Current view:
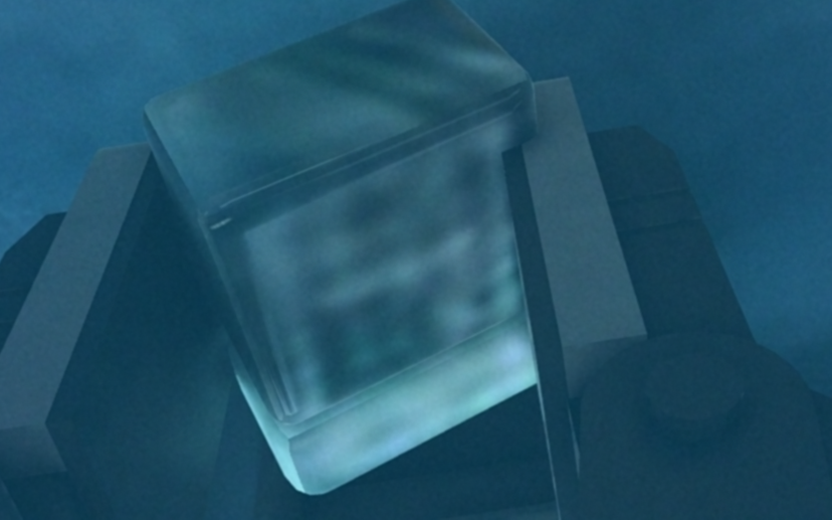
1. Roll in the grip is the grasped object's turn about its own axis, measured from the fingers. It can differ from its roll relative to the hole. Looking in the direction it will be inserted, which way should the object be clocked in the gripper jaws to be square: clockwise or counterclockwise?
Clockwise
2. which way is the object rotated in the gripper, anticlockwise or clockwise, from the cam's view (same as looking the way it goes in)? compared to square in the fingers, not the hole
anticlockwise
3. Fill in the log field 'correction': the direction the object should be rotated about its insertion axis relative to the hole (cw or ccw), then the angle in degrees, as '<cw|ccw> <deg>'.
cw 23
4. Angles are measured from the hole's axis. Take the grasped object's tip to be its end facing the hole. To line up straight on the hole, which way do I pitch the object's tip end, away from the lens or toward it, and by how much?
Toward the lens, 12°
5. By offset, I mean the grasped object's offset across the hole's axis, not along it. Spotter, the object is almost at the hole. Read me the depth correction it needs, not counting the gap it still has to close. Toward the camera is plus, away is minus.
-7.8 mm
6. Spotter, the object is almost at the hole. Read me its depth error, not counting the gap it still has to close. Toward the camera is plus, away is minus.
+7.8 mm
